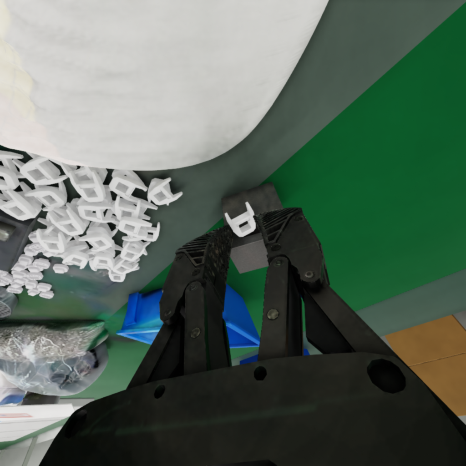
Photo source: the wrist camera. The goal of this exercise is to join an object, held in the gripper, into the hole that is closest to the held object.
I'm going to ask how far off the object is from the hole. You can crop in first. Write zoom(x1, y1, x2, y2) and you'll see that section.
zoom(180, 170, 280, 270)
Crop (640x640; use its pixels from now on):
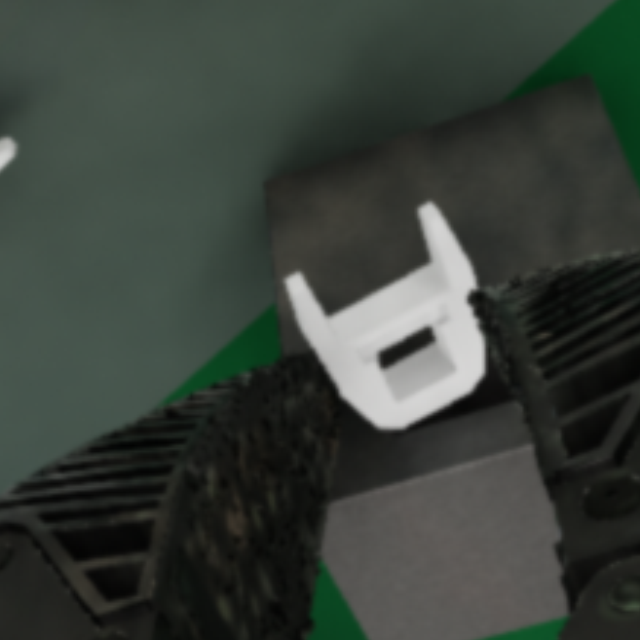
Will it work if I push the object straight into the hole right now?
Not yet. Tilt the object's rear end 4° farther from the camera, pivoting on its leading end. Roll it 15° clockwise, as seen from its rear end. Shift the object 5.1 mm right. Then slide it straight in.
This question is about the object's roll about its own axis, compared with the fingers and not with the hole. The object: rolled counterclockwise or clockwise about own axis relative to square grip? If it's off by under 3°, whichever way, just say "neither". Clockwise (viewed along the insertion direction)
Counterclockwise
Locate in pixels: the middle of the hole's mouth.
(463, 389)
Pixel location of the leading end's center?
(427, 396)
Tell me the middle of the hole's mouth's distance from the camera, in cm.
18.8 cm
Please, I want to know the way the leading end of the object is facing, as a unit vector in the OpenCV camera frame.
[0.30, 0.59, 0.75]
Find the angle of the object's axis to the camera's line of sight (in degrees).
40
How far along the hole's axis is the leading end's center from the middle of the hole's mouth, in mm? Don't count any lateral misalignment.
1.5 mm
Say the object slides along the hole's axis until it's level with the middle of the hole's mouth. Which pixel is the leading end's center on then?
(430, 403)
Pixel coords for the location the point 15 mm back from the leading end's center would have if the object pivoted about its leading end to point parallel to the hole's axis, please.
(397, 324)
